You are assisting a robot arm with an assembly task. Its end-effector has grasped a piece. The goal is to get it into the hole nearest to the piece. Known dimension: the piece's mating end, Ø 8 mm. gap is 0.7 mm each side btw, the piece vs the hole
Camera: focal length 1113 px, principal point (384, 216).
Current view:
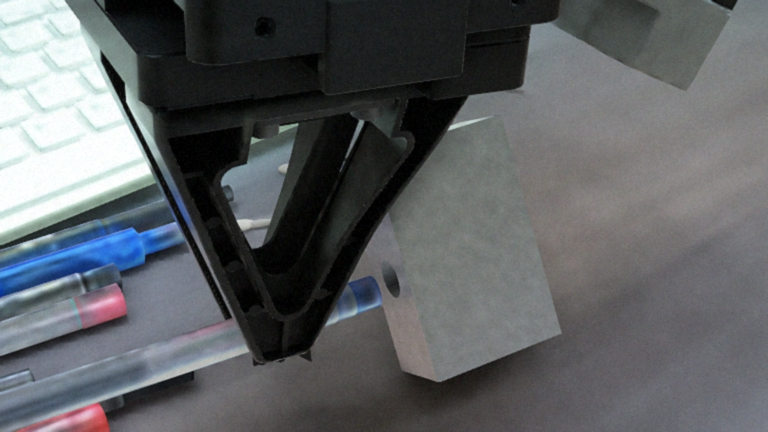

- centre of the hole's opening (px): (390, 278)
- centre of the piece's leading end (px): (376, 290)
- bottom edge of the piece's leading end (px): (381, 306)
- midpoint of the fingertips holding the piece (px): (268, 335)
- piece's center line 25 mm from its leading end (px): (277, 322)
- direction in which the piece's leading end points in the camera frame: [0.89, -0.27, 0.37]
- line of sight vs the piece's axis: 70°
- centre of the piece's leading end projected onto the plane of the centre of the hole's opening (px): (388, 286)
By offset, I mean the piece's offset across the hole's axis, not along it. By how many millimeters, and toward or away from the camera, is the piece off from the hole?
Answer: 3.3 mm away from the camera.
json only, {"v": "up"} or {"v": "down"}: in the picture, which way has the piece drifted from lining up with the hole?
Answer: {"v": "down"}
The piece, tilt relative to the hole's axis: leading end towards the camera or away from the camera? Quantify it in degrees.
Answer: 1° away
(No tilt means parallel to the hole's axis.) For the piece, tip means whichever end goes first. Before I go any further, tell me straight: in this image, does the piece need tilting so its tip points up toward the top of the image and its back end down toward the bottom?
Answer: Yes
